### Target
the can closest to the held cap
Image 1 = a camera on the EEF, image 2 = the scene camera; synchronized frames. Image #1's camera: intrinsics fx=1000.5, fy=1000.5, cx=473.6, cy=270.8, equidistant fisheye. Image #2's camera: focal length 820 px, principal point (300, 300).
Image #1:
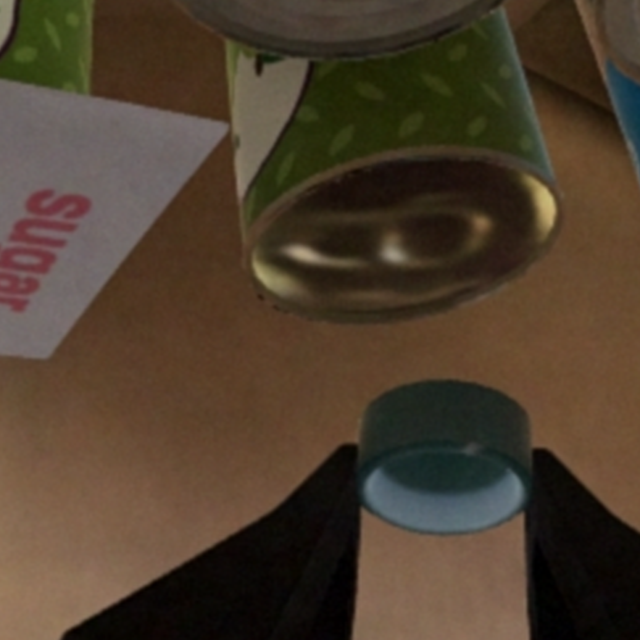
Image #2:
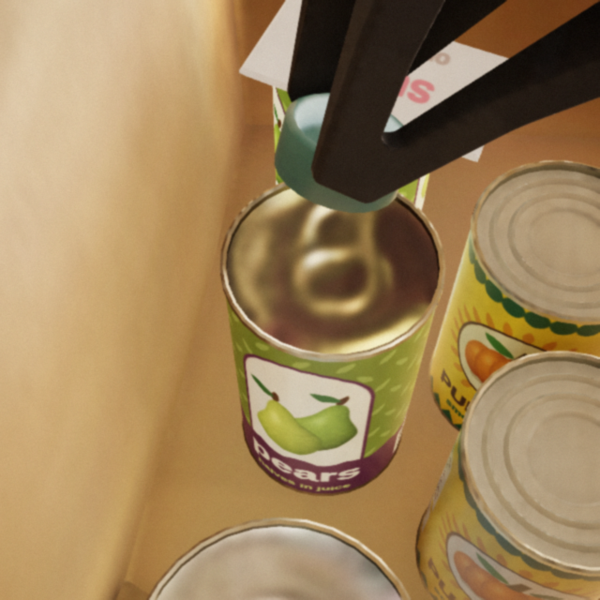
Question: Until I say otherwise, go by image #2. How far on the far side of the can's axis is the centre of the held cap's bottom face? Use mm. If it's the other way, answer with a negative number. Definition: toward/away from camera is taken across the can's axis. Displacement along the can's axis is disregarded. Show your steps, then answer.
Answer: Image #2: leading end at (336, 172), can at (332, 263)
Image #1: leading end at (445, 432), can at (405, 242)
Let g be the gap along the axis, d the offset away from image #2's camera, and s the offset to the right in image #2
s ≈ -0.3 mm
In image #2 it looks 19.8 mm out along the axis: 0.57 g + 0.82 d = 19.8
In image #1 it looks 30.9 mm out along the axis: 0.87 g - 0.16 d - 0.47 s = 30.9
Solving: g = 35.3 mm, d = -0.4 mm
=> -0.4
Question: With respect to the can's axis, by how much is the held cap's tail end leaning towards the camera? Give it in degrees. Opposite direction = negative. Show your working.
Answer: Leading end at (336, 172)
10 mm back along its center line: (349, 133)
If it were straight, that would be at (338, 140)
The difference has a component of 9.4 px further from the camera
At about 3.55 px/mm, that's 9.4 / 3.55 = 2.6 mm
Its tail end leans asin(2.6 / 10) = 15° that way, so its leading end points nearer to the camera
=> -15
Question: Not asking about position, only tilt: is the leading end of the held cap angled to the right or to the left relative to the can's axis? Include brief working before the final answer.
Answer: Leading end at (336, 172)
10 mm back along its center line: (349, 133)
If it were straight, that would be at (338, 140)
The difference has a component of 10.2 px to the right
At about 4.8 px/mm, that's 10.2 / 4.8 = 2.1 mm
Its tail end leans asin(2.1 / 10) = 12° that way, so its leading end points to the left
=> left
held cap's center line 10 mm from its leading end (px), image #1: (444, 485)
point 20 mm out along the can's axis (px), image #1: (426, 346)
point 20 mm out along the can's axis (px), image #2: (335, 214)
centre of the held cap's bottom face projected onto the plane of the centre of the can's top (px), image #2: (331, 264)
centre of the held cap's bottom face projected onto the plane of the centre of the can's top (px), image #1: (407, 243)
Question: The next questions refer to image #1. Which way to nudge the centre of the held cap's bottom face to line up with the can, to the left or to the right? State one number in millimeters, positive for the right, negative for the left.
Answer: -0.3
